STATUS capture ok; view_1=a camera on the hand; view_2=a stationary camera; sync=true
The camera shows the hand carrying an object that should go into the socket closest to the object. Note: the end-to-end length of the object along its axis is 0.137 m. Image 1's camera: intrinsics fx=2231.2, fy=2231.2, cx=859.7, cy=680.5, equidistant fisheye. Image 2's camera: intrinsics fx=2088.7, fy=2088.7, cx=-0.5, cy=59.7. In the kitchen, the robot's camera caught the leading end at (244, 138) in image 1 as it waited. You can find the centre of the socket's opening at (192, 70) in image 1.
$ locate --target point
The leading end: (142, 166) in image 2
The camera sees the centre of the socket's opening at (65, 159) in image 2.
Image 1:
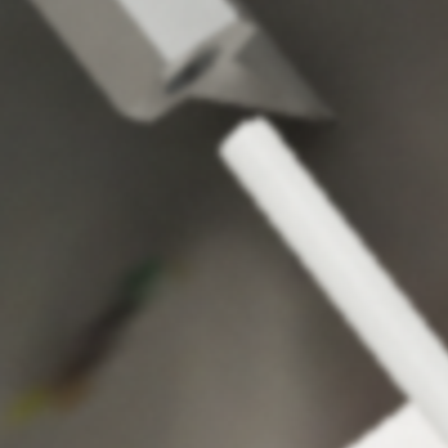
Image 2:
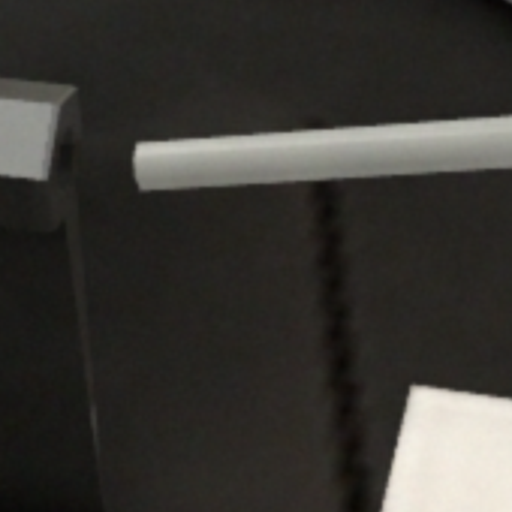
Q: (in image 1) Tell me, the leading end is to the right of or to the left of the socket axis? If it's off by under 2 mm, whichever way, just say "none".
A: none

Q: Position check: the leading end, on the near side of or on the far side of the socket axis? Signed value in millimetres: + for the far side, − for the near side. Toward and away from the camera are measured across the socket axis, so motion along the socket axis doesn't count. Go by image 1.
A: -0.3

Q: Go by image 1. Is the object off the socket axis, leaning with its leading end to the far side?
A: yes

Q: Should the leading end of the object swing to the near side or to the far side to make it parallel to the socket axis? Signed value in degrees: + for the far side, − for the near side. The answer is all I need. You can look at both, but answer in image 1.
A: -14

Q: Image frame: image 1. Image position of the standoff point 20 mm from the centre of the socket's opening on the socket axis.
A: (345, 259)

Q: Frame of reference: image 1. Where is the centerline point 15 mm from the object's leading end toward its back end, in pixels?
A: (350, 275)

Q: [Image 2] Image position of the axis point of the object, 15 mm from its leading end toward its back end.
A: (304, 155)

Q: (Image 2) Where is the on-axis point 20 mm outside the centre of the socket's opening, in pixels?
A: (284, 184)

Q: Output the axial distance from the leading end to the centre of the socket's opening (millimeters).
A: 7.1

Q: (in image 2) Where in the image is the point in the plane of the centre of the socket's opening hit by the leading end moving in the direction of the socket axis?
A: (64, 157)

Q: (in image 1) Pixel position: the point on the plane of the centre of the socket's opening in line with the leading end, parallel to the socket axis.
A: (190, 71)

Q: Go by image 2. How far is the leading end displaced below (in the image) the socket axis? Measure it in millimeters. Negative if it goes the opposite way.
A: -0.1
